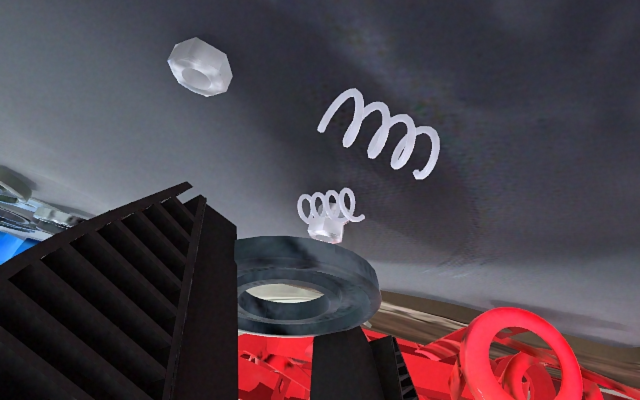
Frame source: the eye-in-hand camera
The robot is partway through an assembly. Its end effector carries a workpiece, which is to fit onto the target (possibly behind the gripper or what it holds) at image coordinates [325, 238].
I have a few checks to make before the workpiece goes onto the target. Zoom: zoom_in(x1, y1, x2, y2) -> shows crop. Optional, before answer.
zoom_in(130, 130, 400, 400)
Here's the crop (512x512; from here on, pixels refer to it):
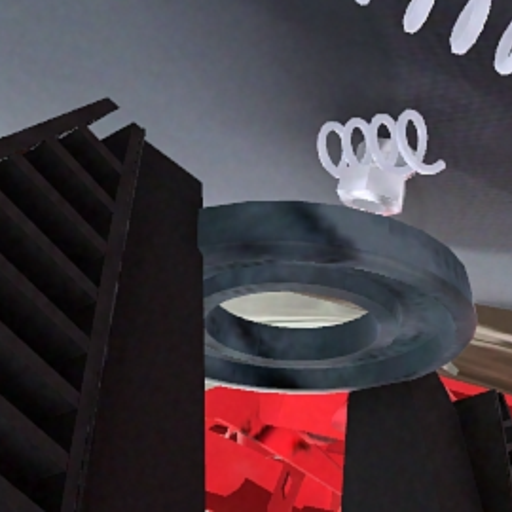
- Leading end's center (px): (295, 294)
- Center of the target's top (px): (369, 205)
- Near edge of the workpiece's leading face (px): (299, 199)
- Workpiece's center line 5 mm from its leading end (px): (292, 329)
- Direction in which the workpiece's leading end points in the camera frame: [0.01, -0.78, 0.62]
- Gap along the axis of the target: 14.7 mm
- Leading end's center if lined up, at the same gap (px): (346, 307)
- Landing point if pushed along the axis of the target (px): (321, 193)

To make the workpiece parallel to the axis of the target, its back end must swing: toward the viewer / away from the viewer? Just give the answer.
Away

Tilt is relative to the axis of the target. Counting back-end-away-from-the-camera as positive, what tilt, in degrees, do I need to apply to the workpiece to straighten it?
17 degrees

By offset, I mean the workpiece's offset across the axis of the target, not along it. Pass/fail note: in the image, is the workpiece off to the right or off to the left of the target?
Off to the left
